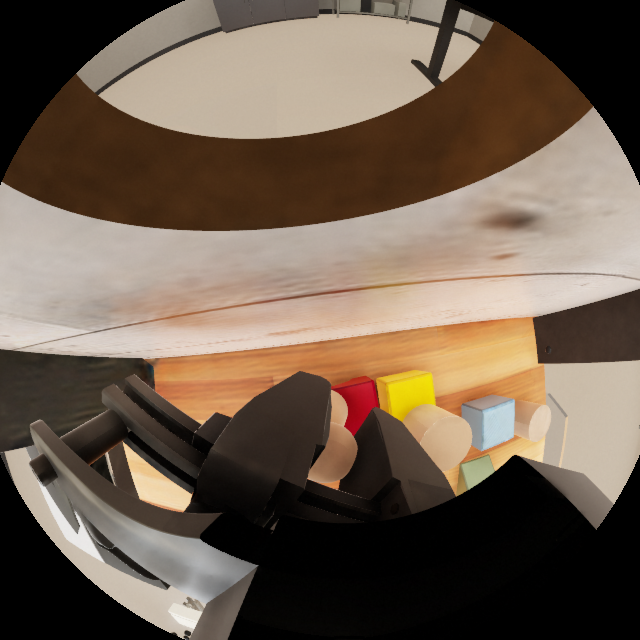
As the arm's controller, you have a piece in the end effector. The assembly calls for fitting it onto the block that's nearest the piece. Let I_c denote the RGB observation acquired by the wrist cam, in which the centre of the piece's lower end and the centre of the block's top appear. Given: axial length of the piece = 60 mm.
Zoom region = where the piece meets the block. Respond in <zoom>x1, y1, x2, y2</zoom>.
<zoom>220, 270, 470, 520</zoom>
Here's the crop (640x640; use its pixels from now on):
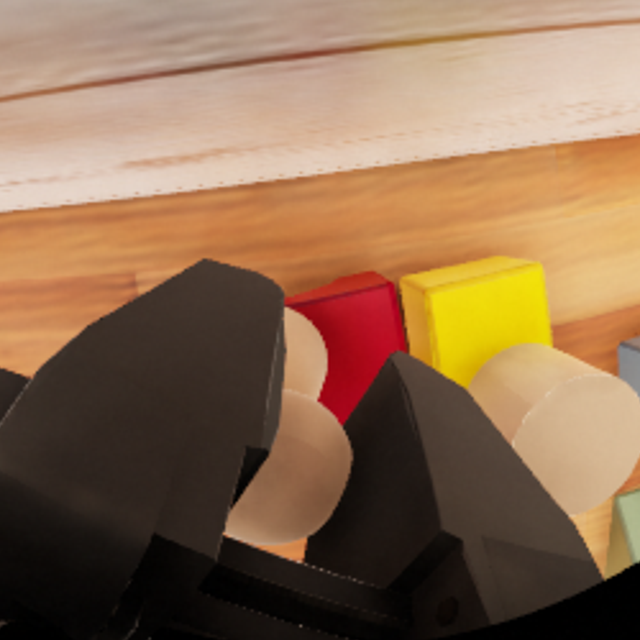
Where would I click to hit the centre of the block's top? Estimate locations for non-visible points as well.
(267, 378)
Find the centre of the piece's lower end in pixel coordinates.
(266, 362)
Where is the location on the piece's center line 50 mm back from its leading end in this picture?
(269, 465)
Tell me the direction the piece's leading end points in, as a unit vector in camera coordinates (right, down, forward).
[0.01, 0.12, 0.99]
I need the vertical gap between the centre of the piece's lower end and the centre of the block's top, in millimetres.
5.4 mm
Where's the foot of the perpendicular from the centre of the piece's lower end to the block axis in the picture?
(267, 385)
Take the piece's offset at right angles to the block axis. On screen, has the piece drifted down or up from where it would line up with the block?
Up
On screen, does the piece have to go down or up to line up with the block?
Down
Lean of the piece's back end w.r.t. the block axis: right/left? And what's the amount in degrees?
right, 2°
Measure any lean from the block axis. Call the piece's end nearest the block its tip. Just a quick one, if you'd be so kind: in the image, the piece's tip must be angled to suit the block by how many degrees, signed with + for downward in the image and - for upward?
+2°
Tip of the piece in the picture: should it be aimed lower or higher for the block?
lower
